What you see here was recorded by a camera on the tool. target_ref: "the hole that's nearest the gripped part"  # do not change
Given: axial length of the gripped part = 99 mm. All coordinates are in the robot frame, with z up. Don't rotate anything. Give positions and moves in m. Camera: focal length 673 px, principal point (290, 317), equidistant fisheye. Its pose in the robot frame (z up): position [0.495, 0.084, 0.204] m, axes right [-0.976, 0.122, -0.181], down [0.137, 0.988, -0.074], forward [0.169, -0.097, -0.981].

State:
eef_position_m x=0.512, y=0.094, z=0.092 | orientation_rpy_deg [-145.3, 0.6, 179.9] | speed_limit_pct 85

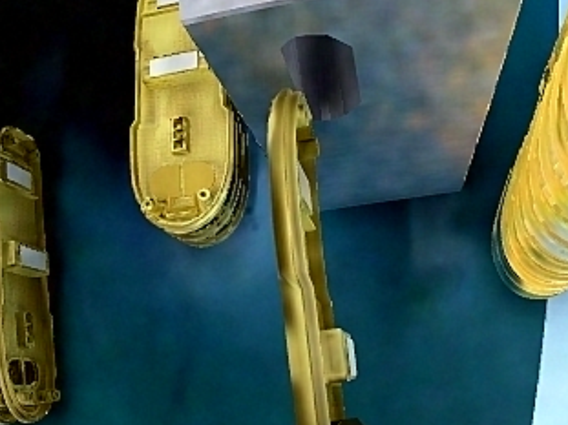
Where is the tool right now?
x=0.512, y=0.094, z=0.092
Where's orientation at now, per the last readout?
[-145.3, 0.6, 179.9]
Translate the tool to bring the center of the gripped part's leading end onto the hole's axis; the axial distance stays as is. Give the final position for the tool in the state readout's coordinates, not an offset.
x=0.505, y=0.094, z=0.093
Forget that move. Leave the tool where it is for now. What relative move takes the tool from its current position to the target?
x=0.000, y=0.000, z=0.000
